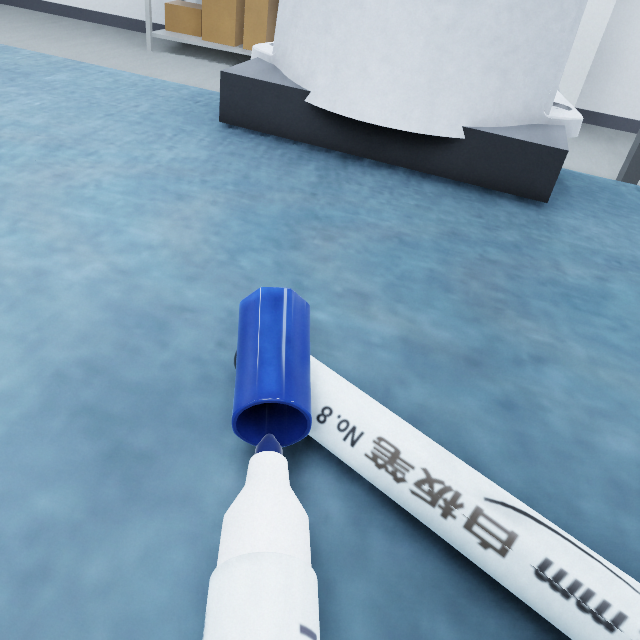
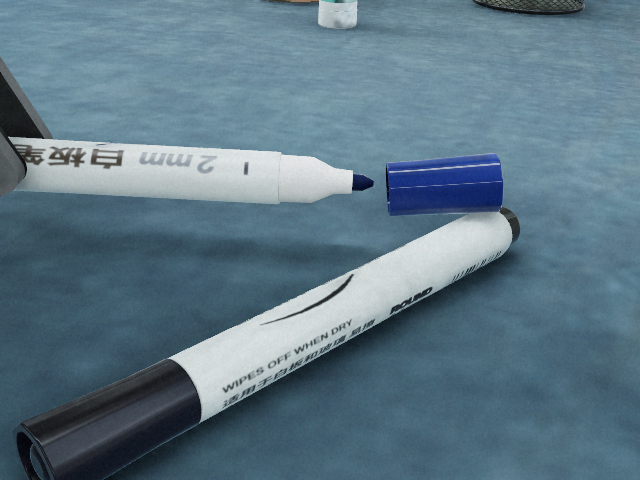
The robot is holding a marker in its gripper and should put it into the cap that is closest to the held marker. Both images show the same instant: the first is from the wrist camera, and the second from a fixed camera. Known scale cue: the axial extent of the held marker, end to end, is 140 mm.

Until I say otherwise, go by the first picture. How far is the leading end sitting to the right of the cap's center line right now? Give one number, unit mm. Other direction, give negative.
-0.4
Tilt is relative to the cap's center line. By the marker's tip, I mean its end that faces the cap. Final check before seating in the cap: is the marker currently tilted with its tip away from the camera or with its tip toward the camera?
It is tilted with its tip 7° away from the camera.
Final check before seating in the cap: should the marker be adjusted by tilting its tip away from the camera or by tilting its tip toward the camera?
It should be adjusted by tilting its tip 7° toward the camera.
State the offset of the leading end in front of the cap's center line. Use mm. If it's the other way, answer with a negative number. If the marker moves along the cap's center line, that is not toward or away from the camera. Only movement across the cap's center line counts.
+2.0
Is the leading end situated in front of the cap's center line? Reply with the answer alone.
Yes
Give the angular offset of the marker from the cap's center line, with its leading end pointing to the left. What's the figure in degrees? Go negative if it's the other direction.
0
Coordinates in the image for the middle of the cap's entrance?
(271, 425)
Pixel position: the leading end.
(269, 436)
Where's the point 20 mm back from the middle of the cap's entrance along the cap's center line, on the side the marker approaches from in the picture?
(269, 530)
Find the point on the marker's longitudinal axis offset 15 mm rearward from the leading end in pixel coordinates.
(266, 511)
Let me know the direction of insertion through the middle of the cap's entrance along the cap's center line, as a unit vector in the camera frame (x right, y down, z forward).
[-0.04, -0.68, 0.73]
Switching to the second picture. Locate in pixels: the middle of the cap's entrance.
(387, 189)
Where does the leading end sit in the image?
(373, 183)
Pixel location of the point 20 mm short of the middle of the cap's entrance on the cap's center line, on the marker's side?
(316, 194)
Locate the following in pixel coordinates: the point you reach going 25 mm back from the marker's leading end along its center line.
(284, 178)
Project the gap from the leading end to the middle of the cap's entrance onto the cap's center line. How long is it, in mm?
3.9 mm
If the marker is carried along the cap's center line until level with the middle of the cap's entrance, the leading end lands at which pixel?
(387, 182)
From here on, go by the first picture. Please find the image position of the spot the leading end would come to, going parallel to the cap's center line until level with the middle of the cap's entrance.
(269, 418)
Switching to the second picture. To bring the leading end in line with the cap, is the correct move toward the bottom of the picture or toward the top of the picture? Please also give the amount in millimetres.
2.0 mm down
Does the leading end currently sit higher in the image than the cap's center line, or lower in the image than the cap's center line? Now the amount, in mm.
2.0 mm higher
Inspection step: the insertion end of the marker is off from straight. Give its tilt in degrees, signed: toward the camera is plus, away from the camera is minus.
-2°
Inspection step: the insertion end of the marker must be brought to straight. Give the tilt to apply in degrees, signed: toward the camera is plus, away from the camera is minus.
2°
